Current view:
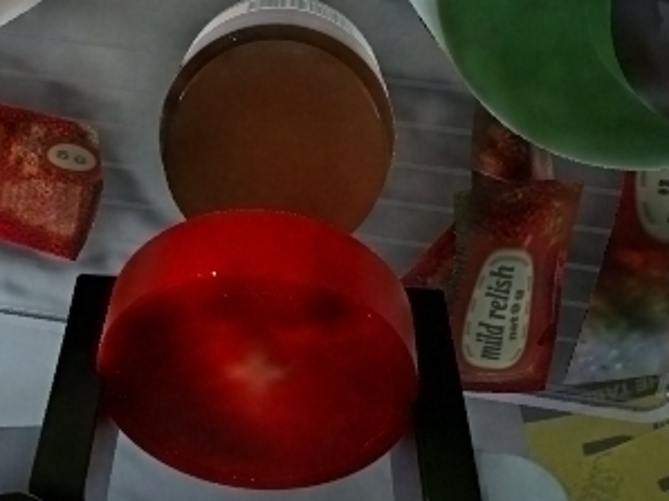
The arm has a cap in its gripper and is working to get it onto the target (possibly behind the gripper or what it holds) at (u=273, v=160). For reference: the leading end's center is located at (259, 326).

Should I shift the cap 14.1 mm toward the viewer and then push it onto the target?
No. Swing the cap's back end 16.0° toward the viewer, pivoting on its leading end. Then make that move, and guide it straight on.

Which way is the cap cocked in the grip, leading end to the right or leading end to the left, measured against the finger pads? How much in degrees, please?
right, 2.3°

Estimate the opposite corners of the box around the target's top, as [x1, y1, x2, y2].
[165, 51, 387, 261]

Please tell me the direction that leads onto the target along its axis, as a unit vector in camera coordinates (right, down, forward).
[0.11, -0.33, 0.94]

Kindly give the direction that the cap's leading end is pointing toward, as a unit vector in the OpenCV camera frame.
[0.11, -0.57, 0.81]

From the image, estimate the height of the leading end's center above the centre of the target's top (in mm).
34.2 mm

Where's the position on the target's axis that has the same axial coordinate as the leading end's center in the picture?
(265, 239)

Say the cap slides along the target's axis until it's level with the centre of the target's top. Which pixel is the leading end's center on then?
(267, 233)
